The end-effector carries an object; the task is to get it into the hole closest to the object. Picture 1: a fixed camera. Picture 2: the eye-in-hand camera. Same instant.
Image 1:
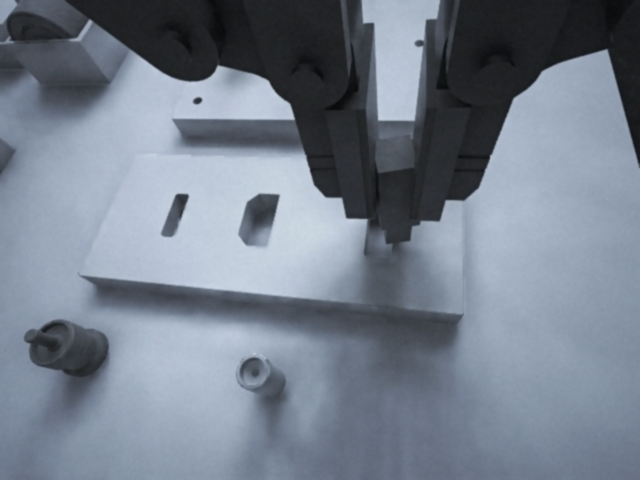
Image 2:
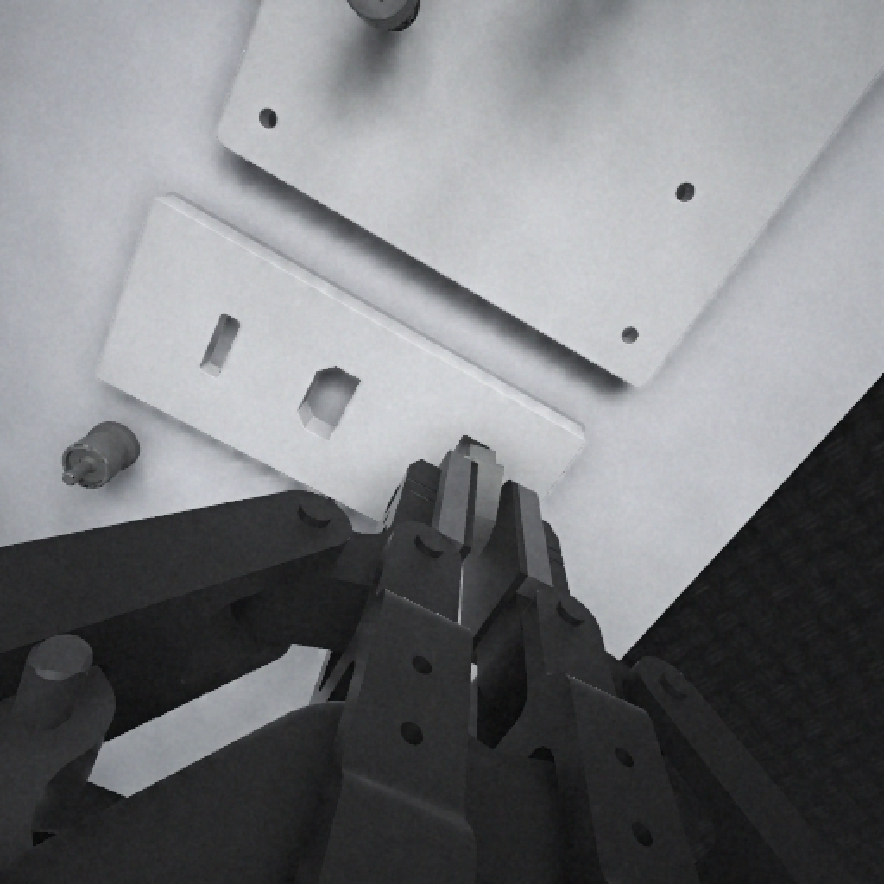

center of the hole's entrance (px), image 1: (380, 226)
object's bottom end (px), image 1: (392, 214)
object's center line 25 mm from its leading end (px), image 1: (394, 154)
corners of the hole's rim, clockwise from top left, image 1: (370, 197), (396, 198), (391, 257), (363, 255)
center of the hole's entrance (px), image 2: (457, 471)
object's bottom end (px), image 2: (472, 479)
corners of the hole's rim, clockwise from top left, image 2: (464, 434), (490, 449), (452, 507), (426, 493)
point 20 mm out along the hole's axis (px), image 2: (453, 511)
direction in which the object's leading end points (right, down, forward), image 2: [0.07, -0.40, 0.92]
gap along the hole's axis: 4 mm
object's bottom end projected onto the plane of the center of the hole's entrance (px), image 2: (472, 472)
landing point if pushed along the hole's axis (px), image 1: (392, 221)
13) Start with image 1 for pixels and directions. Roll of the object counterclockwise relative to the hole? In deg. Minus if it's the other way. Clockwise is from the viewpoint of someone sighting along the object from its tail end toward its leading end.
14
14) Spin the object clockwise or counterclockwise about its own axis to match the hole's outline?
clockwise
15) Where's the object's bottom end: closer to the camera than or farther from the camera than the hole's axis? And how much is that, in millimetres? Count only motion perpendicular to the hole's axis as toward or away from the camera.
farther, 2 mm
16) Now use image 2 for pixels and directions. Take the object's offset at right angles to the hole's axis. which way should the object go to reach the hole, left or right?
left
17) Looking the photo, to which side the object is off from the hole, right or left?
Right
